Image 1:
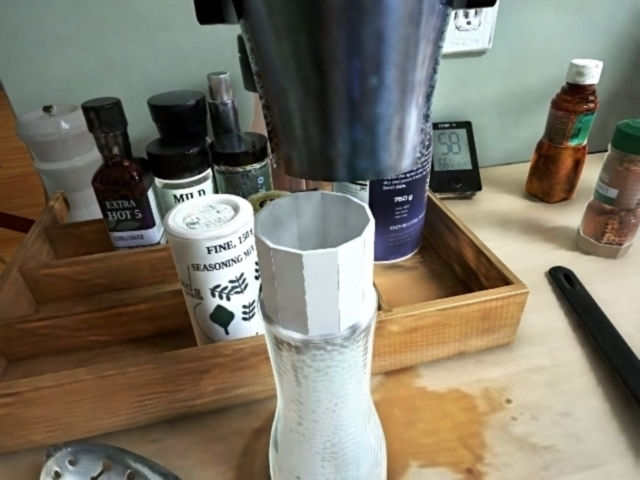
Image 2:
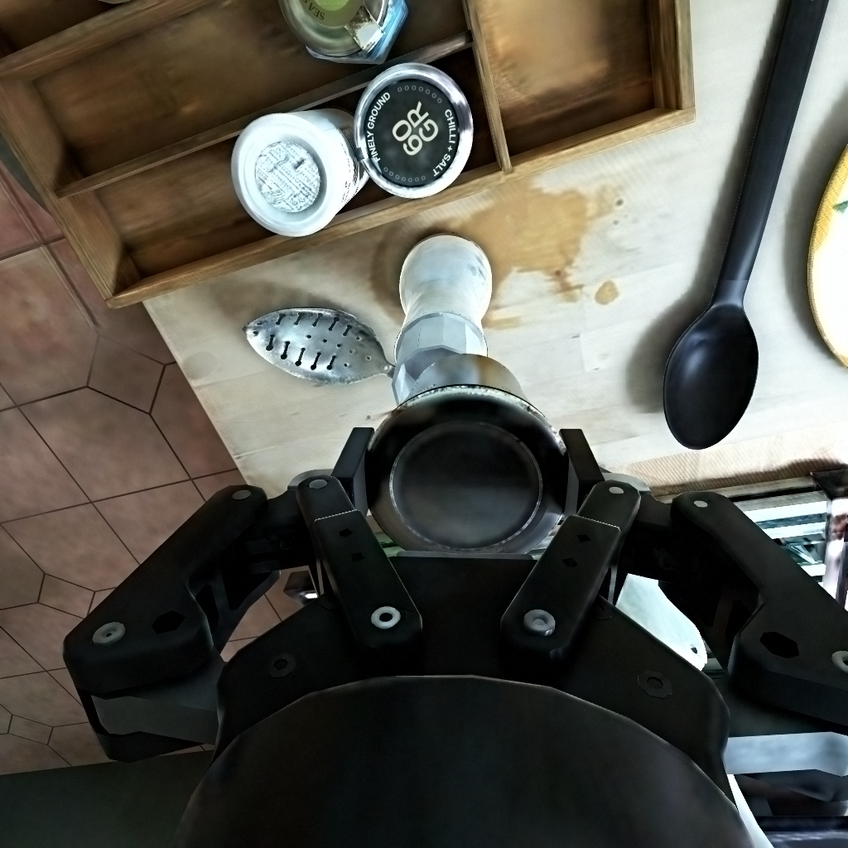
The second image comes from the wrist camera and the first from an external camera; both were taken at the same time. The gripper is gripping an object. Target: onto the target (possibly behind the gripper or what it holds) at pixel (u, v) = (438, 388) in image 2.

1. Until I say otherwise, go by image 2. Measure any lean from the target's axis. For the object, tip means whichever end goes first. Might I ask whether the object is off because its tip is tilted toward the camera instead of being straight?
No
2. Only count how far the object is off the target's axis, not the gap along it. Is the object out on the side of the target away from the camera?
No
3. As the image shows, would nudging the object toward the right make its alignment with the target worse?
Yes
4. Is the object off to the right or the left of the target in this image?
The right
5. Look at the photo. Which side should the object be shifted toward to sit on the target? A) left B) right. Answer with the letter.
A
